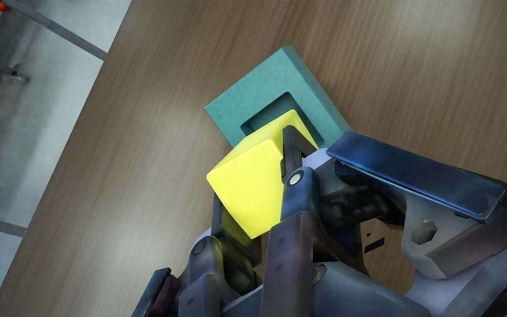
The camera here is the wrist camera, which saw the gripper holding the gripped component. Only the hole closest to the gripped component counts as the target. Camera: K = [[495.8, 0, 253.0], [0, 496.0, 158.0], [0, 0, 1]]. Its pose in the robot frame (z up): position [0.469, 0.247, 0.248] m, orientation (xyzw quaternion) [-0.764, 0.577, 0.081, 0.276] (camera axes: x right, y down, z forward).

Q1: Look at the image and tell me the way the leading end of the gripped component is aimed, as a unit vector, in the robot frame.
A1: [0.51, 0.35, -0.79]
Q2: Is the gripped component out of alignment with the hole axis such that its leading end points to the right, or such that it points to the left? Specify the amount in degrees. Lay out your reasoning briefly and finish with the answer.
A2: Leading end at [284, 150]
50 mm back along its center line: [262, 184]
If it were straight, that would be at [262, 182]
The difference has a component of 0.7 px to the right
At about 2.6 px/mm, that's 0.7 / 2.6 = 0.3 mm
Its rear end leans asin(0.3 / 50) = 0° that way
Answer: 0°
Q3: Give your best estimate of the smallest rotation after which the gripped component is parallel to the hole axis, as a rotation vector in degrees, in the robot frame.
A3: [0, 1, 0]
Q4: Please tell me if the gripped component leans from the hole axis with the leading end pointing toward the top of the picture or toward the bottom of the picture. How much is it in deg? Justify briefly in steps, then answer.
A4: Leading end at [284, 150]
50 mm back along its center line: [262, 184]
If it were straight, that would be at [262, 182]
The difference has a component of 2.1 px toward the bottom of the picture
At about 2.52 px/mm, that's 2.1 / 2.52 = 0.8 mm
Its rear end leans asin(0.8 / 50) = 1° that way, so its leading end points toward the top of the picture
Answer: up, 1°
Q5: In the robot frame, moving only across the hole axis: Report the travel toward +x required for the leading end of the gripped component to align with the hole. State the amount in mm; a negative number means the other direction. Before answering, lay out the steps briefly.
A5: Move to the right ≈ -3.3 mm, along [0.21, -0.94, -0.27]
Move toward the bottom of the picture ≈ -5.2 mm, along [-0.84, -0.04, -0.54]
x: -3.3 × 0.21 + -5.2 × -0.84 = 3.7 mm
Answer: 3.7
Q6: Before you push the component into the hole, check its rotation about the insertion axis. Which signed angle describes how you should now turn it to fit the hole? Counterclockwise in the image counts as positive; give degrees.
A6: +5°
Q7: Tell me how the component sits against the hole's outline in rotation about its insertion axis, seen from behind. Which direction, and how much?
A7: Clockwise, 5 degrees
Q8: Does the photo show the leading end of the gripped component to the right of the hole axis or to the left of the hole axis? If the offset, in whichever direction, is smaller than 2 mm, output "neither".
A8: right
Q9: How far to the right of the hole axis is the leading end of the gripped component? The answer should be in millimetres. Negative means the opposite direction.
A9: 3.3
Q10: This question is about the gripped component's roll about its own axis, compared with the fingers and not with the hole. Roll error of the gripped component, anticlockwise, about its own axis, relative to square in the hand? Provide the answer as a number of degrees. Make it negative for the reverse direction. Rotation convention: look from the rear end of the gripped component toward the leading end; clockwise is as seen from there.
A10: -6
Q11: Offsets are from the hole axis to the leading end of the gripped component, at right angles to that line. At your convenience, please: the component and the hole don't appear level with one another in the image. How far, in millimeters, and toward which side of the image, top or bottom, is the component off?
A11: Toward the bottom, 5.2 mm
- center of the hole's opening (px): [281, 134]
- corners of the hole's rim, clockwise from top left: [238, 126], [287, 90], [325, 142], [275, 176]
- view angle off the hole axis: 16°
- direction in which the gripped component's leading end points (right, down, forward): [0.22, -0.27, 0.94]
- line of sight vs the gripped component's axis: 18°
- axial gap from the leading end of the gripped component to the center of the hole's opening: 11.0 mm
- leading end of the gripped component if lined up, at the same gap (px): [277, 139]
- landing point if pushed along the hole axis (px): [288, 144]
